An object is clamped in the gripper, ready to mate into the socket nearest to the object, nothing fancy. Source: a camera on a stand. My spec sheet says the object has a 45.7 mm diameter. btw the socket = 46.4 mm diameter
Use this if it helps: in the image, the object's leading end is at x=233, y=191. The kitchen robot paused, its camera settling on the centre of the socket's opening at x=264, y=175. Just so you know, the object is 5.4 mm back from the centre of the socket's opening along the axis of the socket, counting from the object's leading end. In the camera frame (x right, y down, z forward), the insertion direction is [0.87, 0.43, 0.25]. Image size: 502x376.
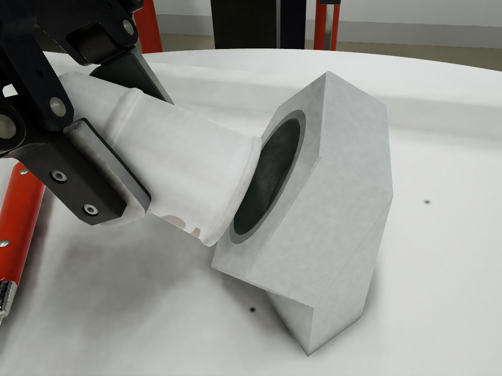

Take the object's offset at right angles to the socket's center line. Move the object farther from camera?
No

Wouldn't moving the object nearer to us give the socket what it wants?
Yes

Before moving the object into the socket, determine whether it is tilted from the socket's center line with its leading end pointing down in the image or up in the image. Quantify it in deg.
up, 1 deg

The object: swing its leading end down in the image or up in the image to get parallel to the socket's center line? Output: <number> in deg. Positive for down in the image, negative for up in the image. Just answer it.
1

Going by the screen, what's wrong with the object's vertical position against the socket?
It's low

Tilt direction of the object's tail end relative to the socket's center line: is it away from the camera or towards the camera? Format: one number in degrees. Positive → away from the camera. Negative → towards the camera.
3

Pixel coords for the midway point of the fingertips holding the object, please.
x=152, y=174

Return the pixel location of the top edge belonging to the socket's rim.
x=292, y=118

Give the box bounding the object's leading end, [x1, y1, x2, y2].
[207, 137, 262, 246]

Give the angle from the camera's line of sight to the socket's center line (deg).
74 deg

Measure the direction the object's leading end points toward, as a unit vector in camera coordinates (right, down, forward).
[0.88, 0.42, 0.20]

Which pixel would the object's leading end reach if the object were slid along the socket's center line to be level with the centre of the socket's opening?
x=246, y=197

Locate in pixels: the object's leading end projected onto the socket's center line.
x=251, y=169
